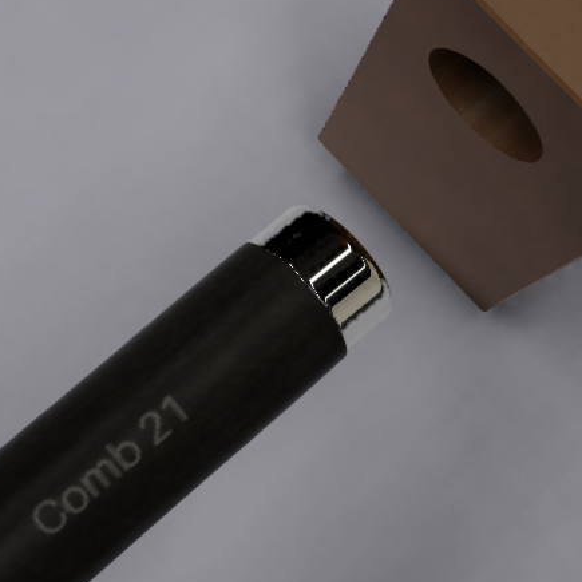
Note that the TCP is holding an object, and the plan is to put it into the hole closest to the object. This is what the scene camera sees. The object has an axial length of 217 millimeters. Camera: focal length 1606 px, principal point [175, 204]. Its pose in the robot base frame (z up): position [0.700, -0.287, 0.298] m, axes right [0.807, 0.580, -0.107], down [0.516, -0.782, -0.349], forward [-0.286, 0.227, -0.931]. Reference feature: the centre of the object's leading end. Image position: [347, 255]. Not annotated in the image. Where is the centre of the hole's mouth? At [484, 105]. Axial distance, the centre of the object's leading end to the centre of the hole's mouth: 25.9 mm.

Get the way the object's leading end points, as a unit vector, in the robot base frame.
[0.21, 0.97, -0.13]
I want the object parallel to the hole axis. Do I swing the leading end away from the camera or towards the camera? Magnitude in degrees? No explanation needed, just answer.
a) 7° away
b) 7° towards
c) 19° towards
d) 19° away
b
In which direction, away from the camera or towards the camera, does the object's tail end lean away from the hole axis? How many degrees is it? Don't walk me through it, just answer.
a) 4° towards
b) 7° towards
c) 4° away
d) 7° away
b
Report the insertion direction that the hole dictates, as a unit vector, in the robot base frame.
[0.20, 0.98, 0.00]
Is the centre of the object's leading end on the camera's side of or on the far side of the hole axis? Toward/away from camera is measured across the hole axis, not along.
far side
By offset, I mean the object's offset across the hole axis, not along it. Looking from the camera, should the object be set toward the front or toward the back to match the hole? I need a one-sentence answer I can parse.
It should be set toward the front.
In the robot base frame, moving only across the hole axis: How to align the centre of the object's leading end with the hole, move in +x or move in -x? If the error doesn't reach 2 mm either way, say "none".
none
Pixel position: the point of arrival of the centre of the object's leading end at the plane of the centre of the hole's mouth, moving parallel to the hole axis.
[490, 121]
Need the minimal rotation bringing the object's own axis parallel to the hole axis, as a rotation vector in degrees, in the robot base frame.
[7, -1, 0]
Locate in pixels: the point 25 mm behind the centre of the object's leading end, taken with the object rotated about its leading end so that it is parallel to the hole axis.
[203, 389]
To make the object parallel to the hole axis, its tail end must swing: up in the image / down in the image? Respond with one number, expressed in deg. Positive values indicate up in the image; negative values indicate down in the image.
-2
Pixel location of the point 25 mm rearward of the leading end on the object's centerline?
[201, 380]
